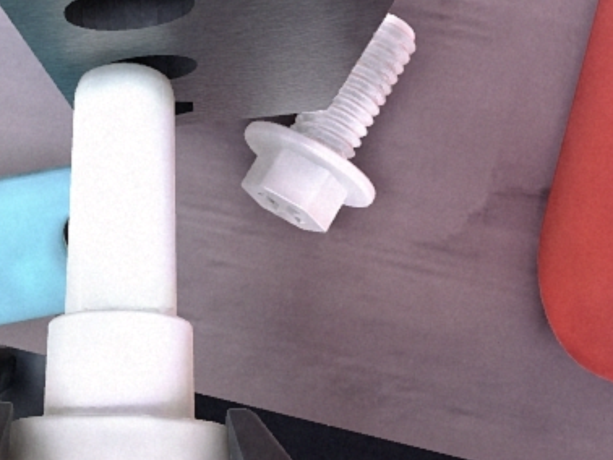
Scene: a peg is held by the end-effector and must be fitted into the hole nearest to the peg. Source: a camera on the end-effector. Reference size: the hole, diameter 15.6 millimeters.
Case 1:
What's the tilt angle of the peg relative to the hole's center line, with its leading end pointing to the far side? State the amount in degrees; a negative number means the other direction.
13
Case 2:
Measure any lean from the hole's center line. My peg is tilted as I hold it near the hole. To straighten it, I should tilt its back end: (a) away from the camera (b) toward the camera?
a
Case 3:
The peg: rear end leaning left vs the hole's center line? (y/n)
Yes
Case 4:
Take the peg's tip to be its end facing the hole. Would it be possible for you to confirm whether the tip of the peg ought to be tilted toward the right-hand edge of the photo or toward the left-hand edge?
It ought to be tilted toward the left-hand edge.
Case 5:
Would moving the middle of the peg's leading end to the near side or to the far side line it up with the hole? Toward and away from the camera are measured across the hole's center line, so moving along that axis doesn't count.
Far side
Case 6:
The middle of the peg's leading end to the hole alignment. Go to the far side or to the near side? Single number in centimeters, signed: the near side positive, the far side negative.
-0.26
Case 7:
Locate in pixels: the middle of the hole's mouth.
(145, 70)
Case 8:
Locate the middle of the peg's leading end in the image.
(124, 79)
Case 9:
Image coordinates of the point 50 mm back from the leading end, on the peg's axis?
(118, 442)
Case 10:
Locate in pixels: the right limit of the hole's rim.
(198, 65)
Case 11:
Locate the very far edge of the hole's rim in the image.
(146, 83)
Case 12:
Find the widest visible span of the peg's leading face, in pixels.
92 px
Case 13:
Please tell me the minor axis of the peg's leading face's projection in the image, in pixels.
42 px
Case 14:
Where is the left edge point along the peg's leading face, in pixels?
(78, 80)
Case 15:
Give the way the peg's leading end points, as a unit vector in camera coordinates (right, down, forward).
[0.02, -0.91, 0.42]
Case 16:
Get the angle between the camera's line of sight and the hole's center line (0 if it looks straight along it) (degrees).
75°
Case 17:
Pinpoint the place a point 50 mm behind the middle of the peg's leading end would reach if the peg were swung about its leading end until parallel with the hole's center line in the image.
(158, 438)
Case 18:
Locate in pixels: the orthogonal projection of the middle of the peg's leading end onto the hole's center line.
(146, 82)
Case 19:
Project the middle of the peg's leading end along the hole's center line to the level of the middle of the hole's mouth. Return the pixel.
(123, 67)
